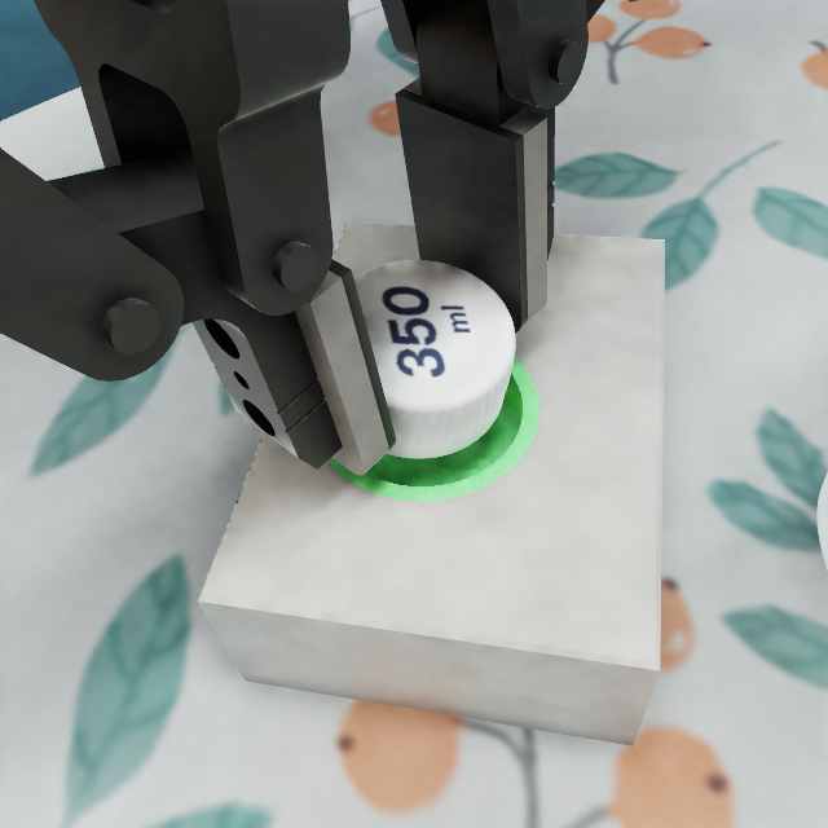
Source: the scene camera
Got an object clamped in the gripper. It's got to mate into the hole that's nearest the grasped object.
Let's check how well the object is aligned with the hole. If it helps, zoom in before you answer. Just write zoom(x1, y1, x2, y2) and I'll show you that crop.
zoom(300, 230, 640, 570)
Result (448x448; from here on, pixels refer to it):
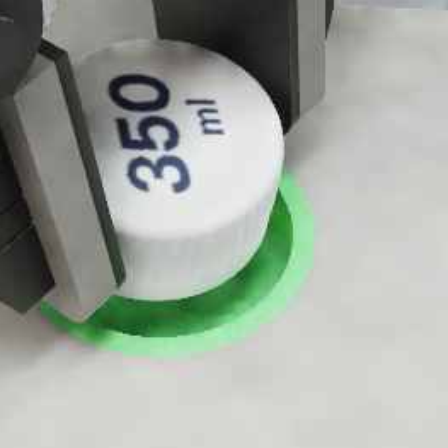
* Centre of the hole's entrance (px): (166, 233)
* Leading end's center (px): (152, 200)
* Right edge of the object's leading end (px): (267, 195)
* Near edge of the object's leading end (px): (161, 301)
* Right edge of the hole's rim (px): (291, 219)
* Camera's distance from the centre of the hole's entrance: 14.1 cm
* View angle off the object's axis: 35°
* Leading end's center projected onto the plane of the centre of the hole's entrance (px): (155, 226)
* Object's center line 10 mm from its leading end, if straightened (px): (145, 144)

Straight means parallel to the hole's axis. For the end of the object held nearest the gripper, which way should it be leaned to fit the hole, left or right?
left

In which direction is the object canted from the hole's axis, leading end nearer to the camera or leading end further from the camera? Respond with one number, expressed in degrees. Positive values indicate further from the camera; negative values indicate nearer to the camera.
8

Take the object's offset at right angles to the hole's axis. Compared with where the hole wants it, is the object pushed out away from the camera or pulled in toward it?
Pushed out

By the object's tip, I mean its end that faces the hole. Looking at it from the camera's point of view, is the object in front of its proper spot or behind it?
behind
